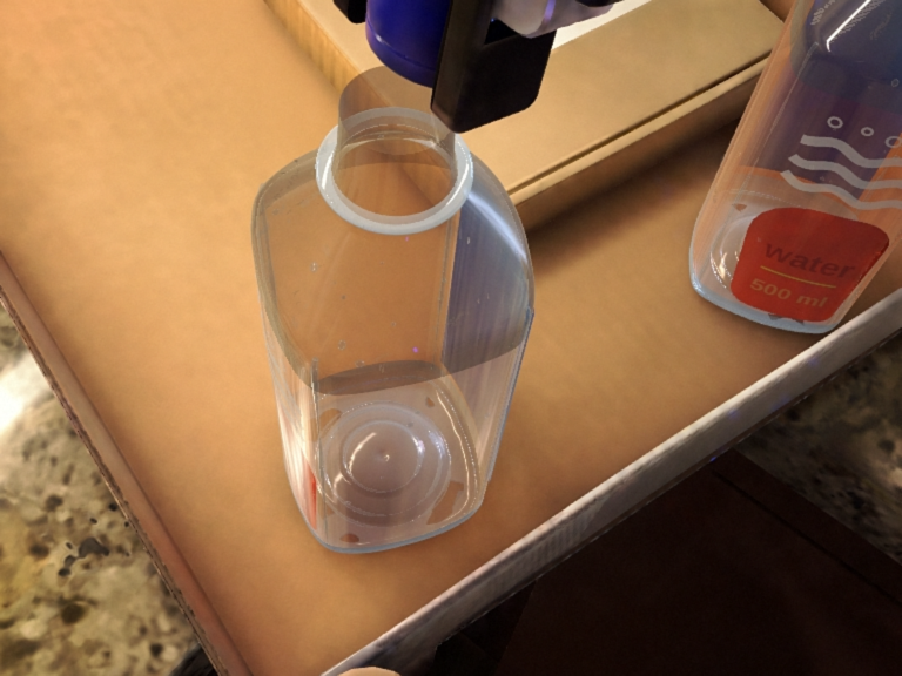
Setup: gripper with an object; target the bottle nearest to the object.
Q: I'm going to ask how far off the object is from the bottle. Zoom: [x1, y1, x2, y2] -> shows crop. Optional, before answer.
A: [290, 0, 600, 310]
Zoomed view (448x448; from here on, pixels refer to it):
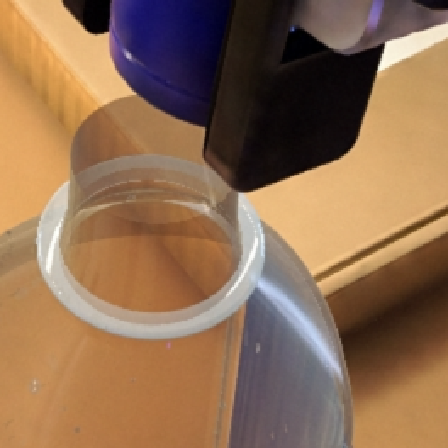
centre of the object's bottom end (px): (215, 67)
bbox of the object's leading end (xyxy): [107, 3, 321, 136]
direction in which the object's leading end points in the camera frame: [-0.22, 0.64, 0.73]
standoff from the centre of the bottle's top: 7.5 mm
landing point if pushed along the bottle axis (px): (212, 106)
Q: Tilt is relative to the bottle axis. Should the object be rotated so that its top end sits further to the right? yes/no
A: no
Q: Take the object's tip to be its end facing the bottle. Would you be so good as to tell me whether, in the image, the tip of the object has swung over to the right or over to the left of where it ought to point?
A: It has swung 8° over to the left.
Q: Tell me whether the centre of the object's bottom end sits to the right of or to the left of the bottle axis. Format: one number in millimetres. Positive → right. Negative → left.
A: 7.3
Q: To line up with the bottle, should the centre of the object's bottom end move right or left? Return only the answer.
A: left
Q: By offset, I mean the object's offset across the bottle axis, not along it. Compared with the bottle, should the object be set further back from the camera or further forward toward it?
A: Further forward
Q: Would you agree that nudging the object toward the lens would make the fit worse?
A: No
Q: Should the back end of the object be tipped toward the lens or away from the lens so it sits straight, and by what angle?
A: Toward the lens, 12°
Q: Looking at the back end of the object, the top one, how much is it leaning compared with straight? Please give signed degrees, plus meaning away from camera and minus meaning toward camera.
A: +12°
